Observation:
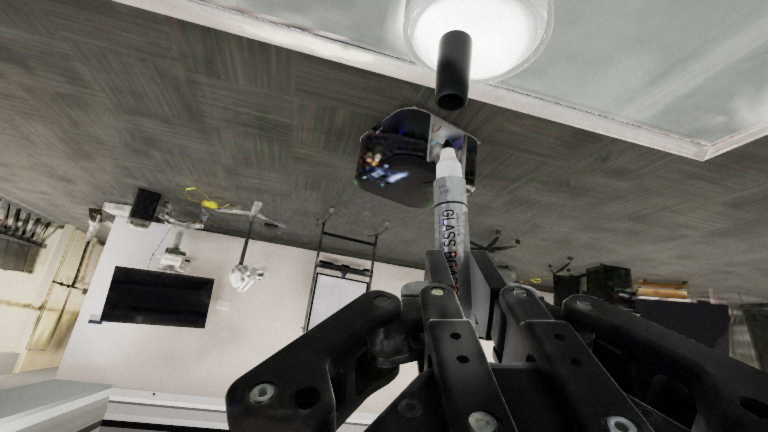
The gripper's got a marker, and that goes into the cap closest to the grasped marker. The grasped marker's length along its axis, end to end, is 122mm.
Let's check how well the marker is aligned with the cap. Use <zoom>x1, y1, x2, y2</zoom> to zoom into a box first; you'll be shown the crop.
<zoom>370, 80, 510, 220</zoom>
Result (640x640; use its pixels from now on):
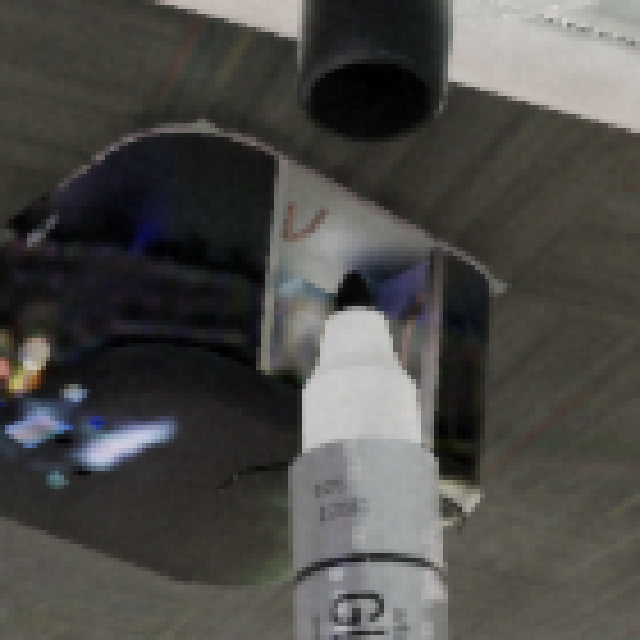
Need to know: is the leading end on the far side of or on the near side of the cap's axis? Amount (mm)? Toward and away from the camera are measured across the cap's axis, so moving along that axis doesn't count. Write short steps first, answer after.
Leading end at (352, 272), cap at (369, 100)
Gap along the axis ≈ 15.7 mm
Pushed straight in, it lands at (362, 152)
Its miss has a component of 52.4 px to the far side
Scale that way ≈ 5.4 px/mm
Offset = 52.4 / 5.4 = 9.7 mm
Final answer: Far side, 9.7 mm
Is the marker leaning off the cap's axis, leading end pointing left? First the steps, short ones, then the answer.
Leading end at (352, 272)
30 mm back along its center line: (365, 518)
If it were straight, that would be at (332, 518)
The difference has a component of 32.7 px right
At about 9.54 px/mm, that's 32.7 / 9.54 = 3.4 mm
Its tail end leans asin(3.4 / 30) = 7° that way, so its leading end points left
Final answer: Yes
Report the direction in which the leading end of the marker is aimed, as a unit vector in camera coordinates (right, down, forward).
[0.01, -0.94, 0.34]
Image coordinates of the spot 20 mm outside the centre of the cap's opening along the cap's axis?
(356, 259)
